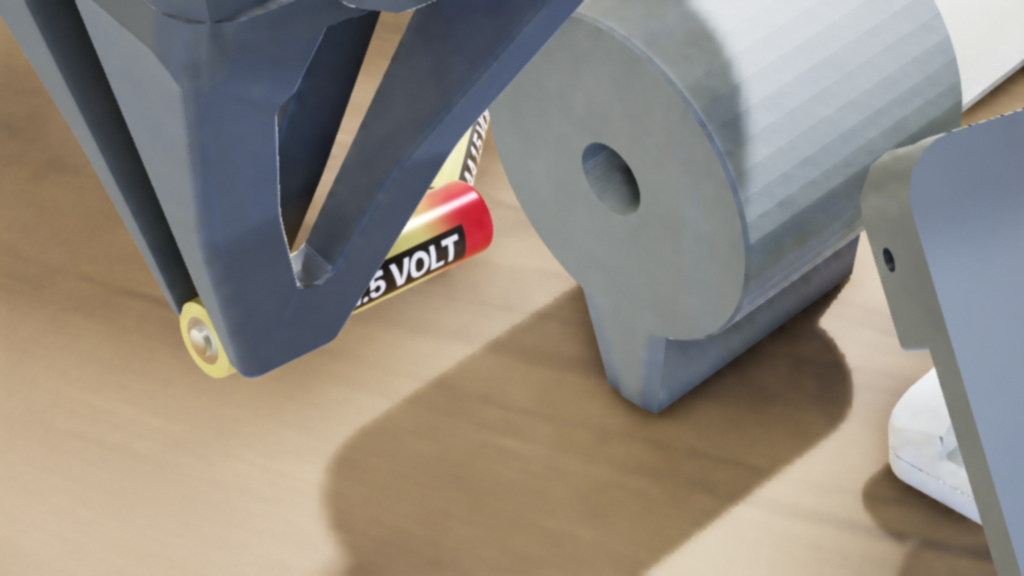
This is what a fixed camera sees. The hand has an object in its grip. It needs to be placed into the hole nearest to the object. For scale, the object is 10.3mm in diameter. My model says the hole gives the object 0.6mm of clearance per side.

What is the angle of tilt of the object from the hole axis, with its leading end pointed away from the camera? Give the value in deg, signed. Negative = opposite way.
5
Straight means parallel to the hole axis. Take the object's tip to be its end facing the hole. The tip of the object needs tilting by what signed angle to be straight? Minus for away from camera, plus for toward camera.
+5°
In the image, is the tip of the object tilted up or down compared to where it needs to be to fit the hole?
down
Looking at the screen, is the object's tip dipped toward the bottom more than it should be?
Yes
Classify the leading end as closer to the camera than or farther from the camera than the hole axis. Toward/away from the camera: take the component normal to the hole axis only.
Closer
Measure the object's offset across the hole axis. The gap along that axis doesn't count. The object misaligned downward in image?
No
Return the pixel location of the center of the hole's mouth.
x=610, y=179
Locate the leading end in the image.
x=469, y=215
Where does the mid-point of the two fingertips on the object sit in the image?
x=255, y=329
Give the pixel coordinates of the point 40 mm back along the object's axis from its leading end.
x=225, y=330
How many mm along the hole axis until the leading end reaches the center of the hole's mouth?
25 mm
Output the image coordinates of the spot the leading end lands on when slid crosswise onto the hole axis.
x=478, y=264
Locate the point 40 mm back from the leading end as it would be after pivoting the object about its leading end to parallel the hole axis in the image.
x=231, y=365
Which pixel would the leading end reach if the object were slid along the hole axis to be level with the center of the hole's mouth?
x=604, y=130
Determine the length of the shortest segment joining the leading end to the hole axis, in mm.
8 mm
